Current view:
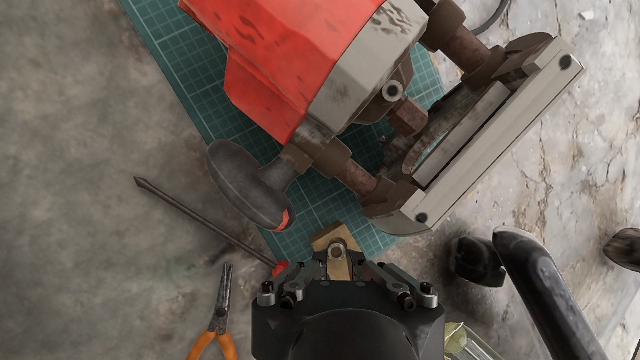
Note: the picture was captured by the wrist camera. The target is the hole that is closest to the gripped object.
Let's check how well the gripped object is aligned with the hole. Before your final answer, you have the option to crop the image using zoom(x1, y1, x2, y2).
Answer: zoom(280, 200, 380, 300)
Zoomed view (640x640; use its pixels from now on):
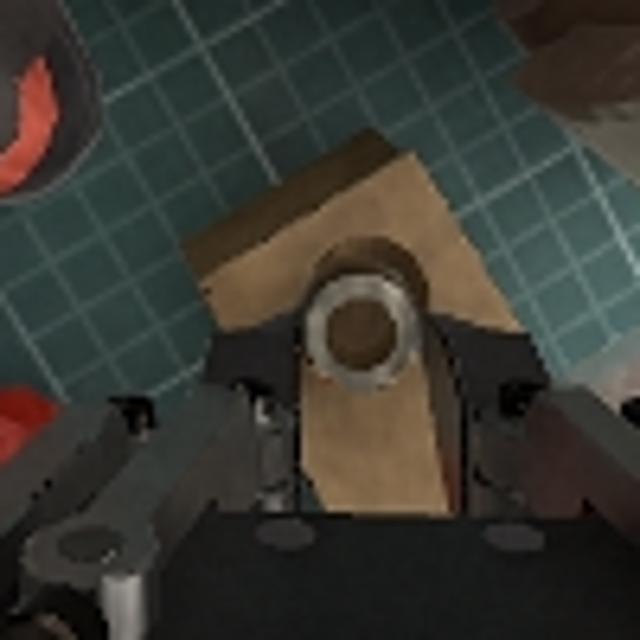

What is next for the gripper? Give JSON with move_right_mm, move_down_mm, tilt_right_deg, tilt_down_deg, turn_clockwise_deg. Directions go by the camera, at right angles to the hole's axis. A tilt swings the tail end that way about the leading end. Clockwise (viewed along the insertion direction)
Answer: {"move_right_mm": 2.5, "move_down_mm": -2.4, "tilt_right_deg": 3, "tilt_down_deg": -6, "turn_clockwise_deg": 0}

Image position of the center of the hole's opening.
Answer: (368, 299)

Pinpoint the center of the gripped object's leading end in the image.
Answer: (356, 318)

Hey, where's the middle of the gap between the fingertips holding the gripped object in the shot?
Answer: (358, 320)

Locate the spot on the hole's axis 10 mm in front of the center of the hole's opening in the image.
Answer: (375, 303)

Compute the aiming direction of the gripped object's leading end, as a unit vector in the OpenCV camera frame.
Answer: [0.02, 0.12, 0.99]

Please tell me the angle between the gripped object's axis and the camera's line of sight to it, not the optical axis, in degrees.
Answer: 10 degrees

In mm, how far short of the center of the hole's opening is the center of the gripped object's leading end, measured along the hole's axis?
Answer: Hard to tell when looking along the axis: about 0 to 17 mm. A side view would help.

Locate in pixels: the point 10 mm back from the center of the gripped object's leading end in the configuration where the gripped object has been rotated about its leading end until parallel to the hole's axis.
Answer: (363, 323)

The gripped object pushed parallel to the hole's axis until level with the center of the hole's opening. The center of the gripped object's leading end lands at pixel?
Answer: (353, 315)

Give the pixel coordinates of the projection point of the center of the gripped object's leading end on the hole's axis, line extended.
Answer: (372, 302)
